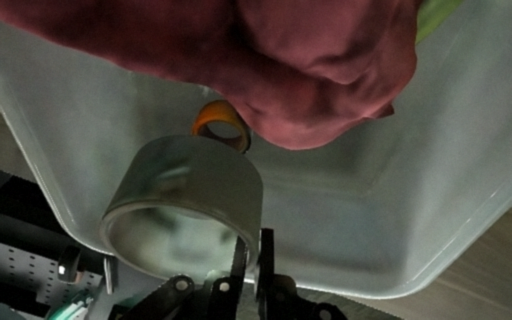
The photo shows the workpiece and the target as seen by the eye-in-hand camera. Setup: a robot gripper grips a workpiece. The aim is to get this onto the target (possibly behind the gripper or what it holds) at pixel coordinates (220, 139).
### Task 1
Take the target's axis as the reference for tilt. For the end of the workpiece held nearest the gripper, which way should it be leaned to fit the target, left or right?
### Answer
left

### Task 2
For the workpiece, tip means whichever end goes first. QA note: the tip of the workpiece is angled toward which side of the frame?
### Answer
Left

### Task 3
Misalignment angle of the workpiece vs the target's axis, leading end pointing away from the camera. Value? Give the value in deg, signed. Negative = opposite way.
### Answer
-3.6

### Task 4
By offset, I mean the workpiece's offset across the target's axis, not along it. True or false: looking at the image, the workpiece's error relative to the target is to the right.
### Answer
False

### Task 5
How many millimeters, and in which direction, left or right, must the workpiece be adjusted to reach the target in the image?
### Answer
4.4 mm, right

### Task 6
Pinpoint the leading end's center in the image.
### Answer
[198, 185]

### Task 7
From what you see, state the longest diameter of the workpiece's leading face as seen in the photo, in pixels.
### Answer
134 px

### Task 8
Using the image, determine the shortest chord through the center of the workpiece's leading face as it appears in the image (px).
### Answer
86 px

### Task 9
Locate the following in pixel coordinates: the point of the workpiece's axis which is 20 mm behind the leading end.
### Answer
[191, 211]

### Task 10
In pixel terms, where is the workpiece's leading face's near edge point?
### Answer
[214, 138]

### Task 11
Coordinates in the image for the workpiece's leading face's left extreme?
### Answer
[129, 166]

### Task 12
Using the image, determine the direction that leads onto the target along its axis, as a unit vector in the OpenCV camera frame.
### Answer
[0.10, -0.64, 0.76]

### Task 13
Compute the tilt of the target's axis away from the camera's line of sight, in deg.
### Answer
38.2°

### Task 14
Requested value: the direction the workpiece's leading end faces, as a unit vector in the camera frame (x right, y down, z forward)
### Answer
[0.08, -0.70, 0.71]

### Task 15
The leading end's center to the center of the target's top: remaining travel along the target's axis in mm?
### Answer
54.0 mm

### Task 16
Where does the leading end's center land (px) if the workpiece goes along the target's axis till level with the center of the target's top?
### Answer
[215, 137]
